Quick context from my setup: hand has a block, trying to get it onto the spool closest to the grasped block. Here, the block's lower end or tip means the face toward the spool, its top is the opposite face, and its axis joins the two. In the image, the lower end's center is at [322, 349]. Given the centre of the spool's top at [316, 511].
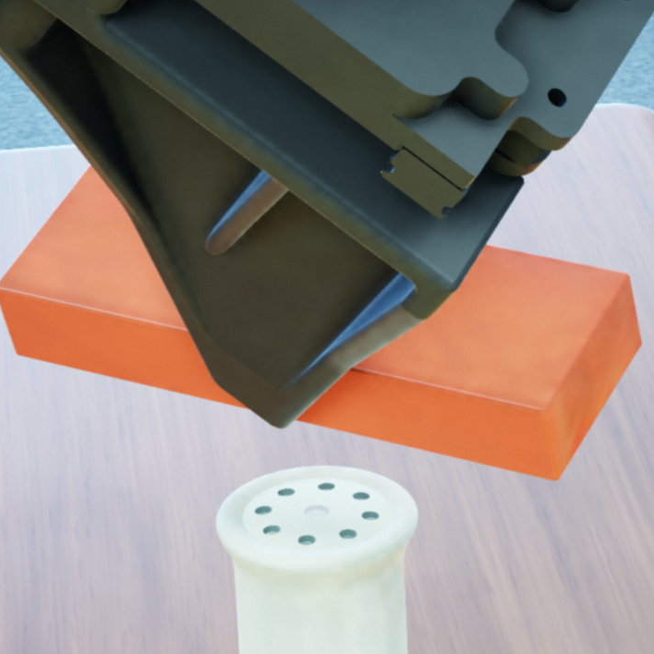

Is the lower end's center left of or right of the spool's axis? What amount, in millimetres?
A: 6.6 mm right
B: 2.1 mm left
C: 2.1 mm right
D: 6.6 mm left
C
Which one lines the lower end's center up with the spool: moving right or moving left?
Left
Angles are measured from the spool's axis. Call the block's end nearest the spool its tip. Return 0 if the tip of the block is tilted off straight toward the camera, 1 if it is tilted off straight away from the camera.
1
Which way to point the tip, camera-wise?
Toward the camera.
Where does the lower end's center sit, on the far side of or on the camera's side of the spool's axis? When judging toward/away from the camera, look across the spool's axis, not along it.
Camera's side
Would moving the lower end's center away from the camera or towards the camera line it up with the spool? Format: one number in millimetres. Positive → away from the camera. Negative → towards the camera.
4.8
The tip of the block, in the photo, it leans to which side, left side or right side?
right
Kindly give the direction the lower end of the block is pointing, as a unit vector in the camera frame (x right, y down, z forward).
[0.18, 0.73, 0.66]
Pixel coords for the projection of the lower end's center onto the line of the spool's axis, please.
[307, 335]
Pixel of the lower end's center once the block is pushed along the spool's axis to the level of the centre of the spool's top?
[331, 527]
